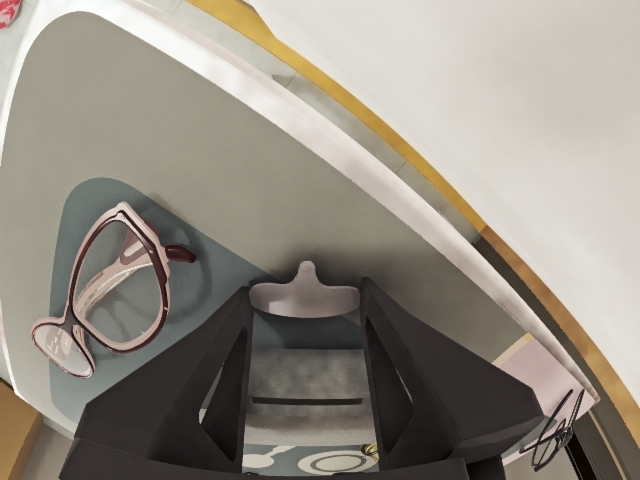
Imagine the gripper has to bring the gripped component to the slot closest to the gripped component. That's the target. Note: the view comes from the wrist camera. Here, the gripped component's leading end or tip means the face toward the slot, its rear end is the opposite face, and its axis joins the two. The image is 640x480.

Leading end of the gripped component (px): (303, 316)
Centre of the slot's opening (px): (307, 402)
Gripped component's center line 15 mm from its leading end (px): (305, 288)
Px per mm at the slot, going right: 2.5
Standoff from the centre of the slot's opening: 24.1 mm
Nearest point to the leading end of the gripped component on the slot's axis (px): (310, 367)
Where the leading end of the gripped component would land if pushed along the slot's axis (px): (301, 354)
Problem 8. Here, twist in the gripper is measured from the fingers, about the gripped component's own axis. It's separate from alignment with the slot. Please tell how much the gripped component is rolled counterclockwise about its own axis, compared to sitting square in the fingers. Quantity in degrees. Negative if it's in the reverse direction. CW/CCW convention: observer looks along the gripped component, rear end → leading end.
0.6
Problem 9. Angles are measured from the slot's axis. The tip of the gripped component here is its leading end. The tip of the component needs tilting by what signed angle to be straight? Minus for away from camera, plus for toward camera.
+3.2°
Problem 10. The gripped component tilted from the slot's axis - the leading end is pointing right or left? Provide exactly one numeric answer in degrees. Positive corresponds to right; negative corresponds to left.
-1.0
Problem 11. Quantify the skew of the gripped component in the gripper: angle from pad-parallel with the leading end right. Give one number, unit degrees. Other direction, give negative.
-5.0
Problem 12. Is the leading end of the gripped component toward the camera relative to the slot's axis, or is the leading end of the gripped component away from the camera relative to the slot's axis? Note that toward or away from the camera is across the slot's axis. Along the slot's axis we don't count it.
Away
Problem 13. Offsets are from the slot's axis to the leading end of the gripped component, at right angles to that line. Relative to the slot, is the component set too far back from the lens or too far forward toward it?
Too far back from the lens, 25.1 mm.
